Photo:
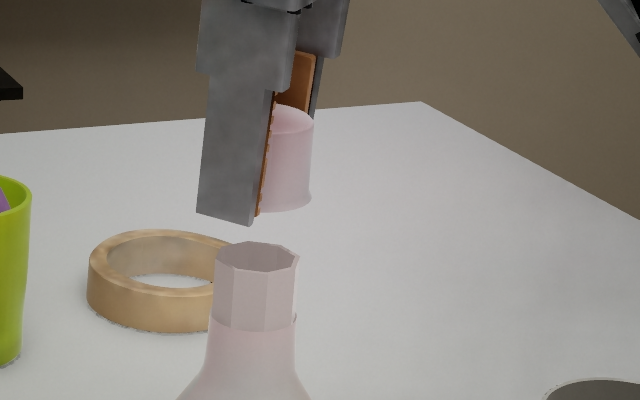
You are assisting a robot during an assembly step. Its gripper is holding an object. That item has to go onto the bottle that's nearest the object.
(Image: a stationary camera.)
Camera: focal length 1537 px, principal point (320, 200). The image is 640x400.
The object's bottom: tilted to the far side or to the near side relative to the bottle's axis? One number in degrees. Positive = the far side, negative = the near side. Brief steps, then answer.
Bottom at (255, 193)
10 mm back along its center line: (257, 158)
If it were straight, that would be at (257, 159)
The difference has a component of 0.2 px to the far side
At about 1.16 px/mm, that's 0.2 / 1.16 = 0.2 mm
Its upper end leans asin(0.2 / 10) = 1° that way, so its bottom points to the near side
=> -1
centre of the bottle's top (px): (257, 257)
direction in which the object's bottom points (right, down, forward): [-0.08, 0.94, 0.33]
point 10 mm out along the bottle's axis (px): (260, 224)
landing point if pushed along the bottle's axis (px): (250, 256)
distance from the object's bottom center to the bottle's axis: 2.0 mm
